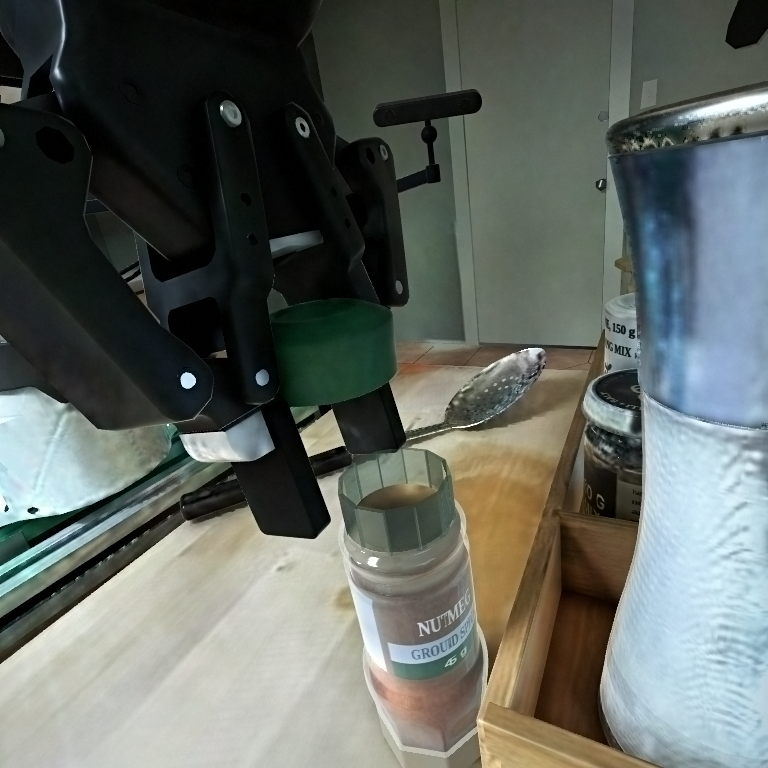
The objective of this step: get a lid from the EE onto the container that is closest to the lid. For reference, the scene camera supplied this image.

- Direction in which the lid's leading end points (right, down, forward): [0.14, 0.92, 0.37]
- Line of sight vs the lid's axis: 70°
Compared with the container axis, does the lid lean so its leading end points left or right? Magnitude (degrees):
Left, 1°
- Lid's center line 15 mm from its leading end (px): [318, 325]
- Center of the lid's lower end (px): [328, 377]
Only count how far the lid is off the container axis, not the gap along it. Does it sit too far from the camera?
Yes.
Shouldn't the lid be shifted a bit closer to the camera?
Yes
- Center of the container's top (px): [393, 476]
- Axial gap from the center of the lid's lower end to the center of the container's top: 33.5 mm
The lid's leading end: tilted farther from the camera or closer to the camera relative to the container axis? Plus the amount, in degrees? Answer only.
0°
